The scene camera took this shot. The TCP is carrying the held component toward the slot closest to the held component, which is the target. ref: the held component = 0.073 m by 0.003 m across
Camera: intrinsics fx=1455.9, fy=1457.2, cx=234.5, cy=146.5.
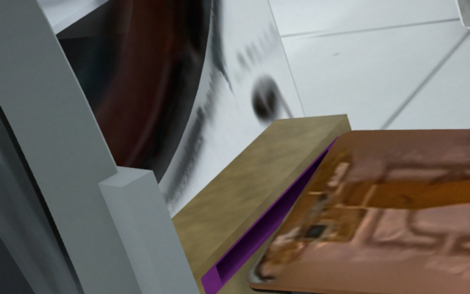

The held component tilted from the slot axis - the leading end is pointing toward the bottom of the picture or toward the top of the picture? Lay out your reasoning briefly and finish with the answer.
Leading end at (295, 206)
50 mm back along its center line: (434, 210)
If it were straight, that would be at (437, 201)
The difference has a component of 9.0 px toward the bottom of the picture
At about 3.38 px/mm, that's 9.0 / 3.38 = 2.7 mm
Its rear end leans asin(2.7 / 50) = 3° that way, so its leading end points toward the top of the picture
Answer: up
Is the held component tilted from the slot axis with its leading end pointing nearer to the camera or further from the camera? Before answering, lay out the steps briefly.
If it were straight, the held component would be seen about 57° from end-on
It's seen about 55° from end-on
Its rear end leans 57 - 55 = 2° nearer to the camera, so its leading end points further from the camera
Answer: further
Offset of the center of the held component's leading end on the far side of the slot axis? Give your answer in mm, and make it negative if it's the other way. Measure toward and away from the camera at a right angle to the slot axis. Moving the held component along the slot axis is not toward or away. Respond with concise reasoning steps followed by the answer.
Leading end at (295, 206), slot at (278, 212)
Gap along the axis ≈ 7.9 mm
Pushed straight in, it lands at (274, 207)
Its miss has a component of 3.4 px nearer to the camera
Scale that way ≈ 1.72 px/mm
Offset = 3.4 / 1.72 = 2.0 mm
Answer: -2.0
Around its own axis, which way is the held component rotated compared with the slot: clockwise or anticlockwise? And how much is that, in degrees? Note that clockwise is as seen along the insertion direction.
anticlockwise, 12 degrees
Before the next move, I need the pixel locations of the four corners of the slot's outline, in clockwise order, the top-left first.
(327, 149), (333, 165), (222, 284), (215, 265)
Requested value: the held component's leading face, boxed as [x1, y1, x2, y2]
[243, 133, 342, 285]
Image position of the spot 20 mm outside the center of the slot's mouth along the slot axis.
(331, 210)
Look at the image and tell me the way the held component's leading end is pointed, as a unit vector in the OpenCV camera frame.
[-0.80, 0.00, 0.61]
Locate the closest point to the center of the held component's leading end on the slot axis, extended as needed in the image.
(298, 211)
